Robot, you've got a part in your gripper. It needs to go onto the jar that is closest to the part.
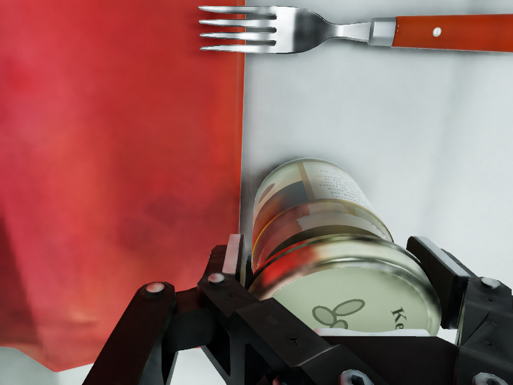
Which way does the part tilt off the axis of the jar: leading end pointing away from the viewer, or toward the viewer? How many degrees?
6° toward

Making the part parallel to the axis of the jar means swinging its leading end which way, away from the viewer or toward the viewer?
away

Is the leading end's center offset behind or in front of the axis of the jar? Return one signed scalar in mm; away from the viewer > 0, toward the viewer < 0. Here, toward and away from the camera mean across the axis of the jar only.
-6

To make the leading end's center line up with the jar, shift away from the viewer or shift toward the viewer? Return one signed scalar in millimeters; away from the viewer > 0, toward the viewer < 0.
6

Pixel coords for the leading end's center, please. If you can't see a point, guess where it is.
x=334, y=309

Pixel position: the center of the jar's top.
x=330, y=290

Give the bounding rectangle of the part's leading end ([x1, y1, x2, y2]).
[240, 233, 431, 368]

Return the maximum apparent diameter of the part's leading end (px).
193

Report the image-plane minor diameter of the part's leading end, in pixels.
133

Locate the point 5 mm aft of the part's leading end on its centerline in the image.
x=337, y=320

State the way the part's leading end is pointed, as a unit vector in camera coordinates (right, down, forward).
[0.00, -0.49, 0.87]

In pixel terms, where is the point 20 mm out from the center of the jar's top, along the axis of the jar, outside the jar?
x=339, y=322

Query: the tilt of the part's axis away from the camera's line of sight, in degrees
49

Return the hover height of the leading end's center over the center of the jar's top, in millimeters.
19

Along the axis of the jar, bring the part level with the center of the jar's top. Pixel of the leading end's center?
x=326, y=279
